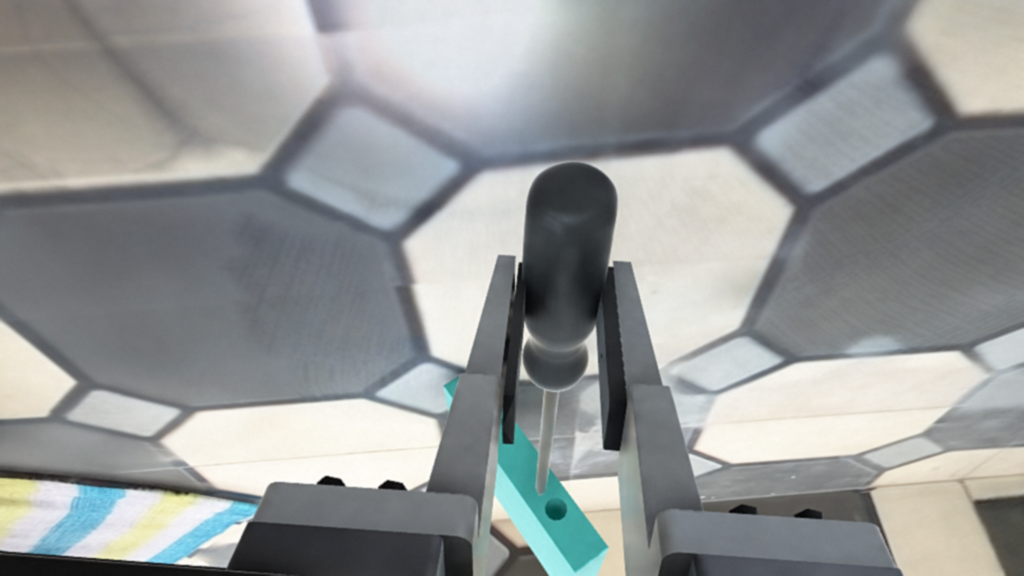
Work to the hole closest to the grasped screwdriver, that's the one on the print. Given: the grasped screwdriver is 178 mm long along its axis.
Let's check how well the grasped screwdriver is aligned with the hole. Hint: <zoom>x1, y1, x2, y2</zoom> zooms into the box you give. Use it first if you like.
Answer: <zoom>490, 430, 590, 530</zoom>
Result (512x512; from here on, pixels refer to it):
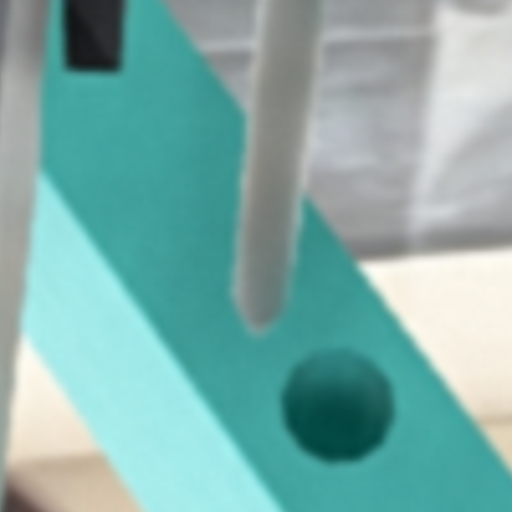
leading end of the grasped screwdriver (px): (257, 328)
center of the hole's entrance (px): (338, 405)
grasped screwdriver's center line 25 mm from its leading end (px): (269, 216)
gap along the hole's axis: 11 mm
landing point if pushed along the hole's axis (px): (254, 370)
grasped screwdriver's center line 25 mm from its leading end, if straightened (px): (266, 218)
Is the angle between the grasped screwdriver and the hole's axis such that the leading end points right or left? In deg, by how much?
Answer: left, 1°
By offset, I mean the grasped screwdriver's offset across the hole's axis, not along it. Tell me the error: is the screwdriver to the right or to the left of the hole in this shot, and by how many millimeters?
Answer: To the left, 7 millimeters
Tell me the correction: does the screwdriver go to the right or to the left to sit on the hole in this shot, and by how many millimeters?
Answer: To the right, 7 millimeters
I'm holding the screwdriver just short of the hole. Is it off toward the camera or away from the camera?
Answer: It's off away from the camera.
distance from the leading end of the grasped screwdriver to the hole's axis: 7 mm
